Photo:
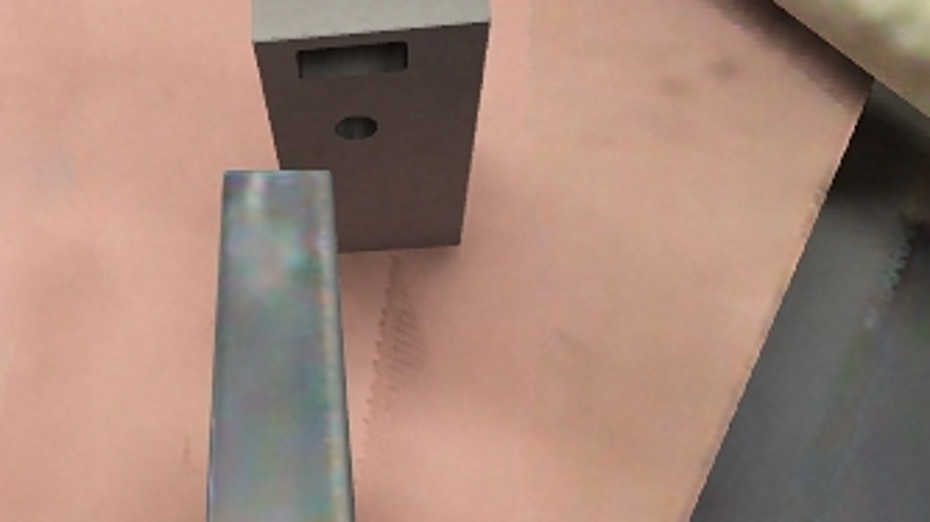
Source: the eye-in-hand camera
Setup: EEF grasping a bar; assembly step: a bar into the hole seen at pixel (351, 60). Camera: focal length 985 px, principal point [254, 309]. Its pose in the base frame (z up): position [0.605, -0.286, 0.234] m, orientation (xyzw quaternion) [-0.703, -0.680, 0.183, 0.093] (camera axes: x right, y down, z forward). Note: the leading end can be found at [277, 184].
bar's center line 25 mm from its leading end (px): [278, 283]
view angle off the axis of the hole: 53.5°
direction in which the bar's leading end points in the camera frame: [0.01, -0.74, 0.68]
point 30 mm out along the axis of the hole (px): [359, 203]
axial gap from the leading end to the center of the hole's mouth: 23 mm
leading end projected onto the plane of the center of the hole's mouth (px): [275, 77]
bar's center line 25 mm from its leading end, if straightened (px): [279, 312]
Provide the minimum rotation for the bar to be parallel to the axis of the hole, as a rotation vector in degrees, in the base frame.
[0, 20, -2]
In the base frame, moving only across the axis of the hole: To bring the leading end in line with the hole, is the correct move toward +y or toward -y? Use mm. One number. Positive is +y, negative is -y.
15
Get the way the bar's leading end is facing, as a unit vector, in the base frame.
[-0.94, -0.03, -0.34]
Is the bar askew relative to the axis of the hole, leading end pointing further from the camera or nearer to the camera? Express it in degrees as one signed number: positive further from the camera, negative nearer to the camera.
20.0
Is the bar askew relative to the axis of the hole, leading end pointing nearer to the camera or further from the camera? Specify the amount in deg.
20.0° further
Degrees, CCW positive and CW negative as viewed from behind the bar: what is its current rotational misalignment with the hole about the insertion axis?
-6.7°
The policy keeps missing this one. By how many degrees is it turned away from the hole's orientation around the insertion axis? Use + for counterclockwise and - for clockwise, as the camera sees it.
-6.7°
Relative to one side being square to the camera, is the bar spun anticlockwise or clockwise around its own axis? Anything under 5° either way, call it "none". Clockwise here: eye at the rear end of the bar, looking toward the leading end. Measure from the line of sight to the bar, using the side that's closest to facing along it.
none
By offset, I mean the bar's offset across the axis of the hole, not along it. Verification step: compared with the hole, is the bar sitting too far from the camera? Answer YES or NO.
YES
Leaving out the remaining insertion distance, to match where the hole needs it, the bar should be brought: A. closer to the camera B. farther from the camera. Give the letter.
A
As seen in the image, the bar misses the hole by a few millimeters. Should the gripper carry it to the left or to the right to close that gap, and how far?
To the right, 14 mm
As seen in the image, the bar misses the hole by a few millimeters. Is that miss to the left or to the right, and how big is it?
To the left, 14 mm
